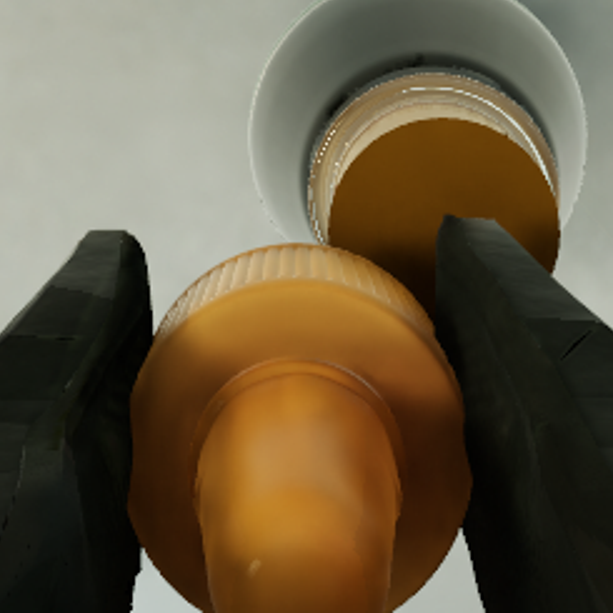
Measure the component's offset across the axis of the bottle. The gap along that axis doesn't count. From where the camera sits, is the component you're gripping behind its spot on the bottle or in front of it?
Behind
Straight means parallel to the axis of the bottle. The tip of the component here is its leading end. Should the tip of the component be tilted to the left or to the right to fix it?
The tip should be tilted to the right.
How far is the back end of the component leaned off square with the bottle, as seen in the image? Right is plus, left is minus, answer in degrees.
3.7°
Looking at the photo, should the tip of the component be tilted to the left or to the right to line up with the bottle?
To the right.
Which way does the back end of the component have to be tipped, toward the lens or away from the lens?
Away from the lens
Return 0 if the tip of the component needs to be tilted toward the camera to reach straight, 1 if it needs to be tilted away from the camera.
0
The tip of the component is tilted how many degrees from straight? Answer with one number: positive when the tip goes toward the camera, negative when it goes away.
-5.5°
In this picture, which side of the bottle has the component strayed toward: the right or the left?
It has strayed toward the left.
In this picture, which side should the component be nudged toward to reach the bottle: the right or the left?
It should be nudged toward the right.
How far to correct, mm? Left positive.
-15.7 mm
